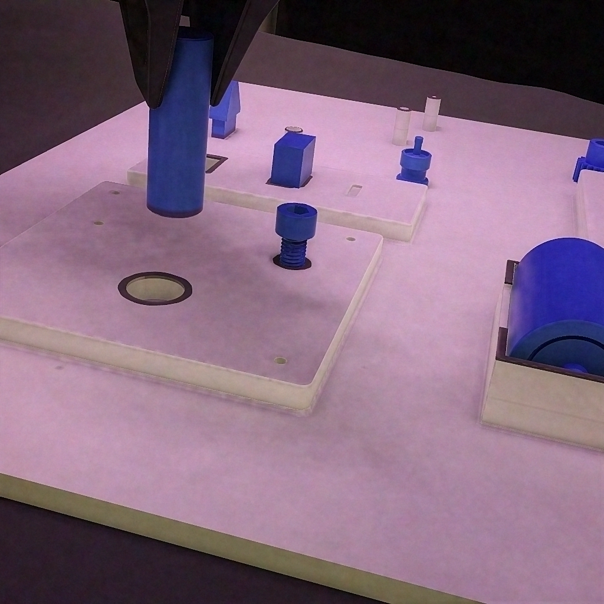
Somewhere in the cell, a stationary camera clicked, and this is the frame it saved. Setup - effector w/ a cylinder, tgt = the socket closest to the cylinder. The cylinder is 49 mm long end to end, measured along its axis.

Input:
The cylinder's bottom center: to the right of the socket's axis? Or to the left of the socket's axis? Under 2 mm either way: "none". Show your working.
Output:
Bottom at [174, 207], socket at [155, 288]
Gap along the axis ≈ 24.4 mm
Pushed straight in, it lands at [171, 283]
Its miss has a component of 16.1 px to the right
Scale that way ≈ 3.39 px/mm
Offset = 16.1 / 3.39 = 4.7 mm
So: Right
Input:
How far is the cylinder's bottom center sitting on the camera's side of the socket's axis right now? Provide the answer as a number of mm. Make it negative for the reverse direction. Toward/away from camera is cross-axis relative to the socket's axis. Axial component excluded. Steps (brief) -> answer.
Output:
Bottom at [174, 207], socket at [155, 288]
Gap along the axis ≈ 24.4 mm
Pushed straight in, it lands at [171, 283]
Its miss has a component of 5.1 px further from the camera
Scale that way ≈ 1.5 px/mm
Offset = 5.1 / 1.5 = 3.4 mm
So: -3.4
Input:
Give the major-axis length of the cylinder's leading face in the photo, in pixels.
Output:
57
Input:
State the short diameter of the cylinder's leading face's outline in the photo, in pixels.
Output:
22
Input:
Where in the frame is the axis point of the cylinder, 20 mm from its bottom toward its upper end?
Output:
[178, 140]
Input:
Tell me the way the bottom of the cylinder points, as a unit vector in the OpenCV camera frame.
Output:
[-0.12, 0.87, 0.47]
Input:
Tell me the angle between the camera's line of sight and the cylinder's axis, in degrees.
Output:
67
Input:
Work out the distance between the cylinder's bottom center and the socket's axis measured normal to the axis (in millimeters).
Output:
5.8
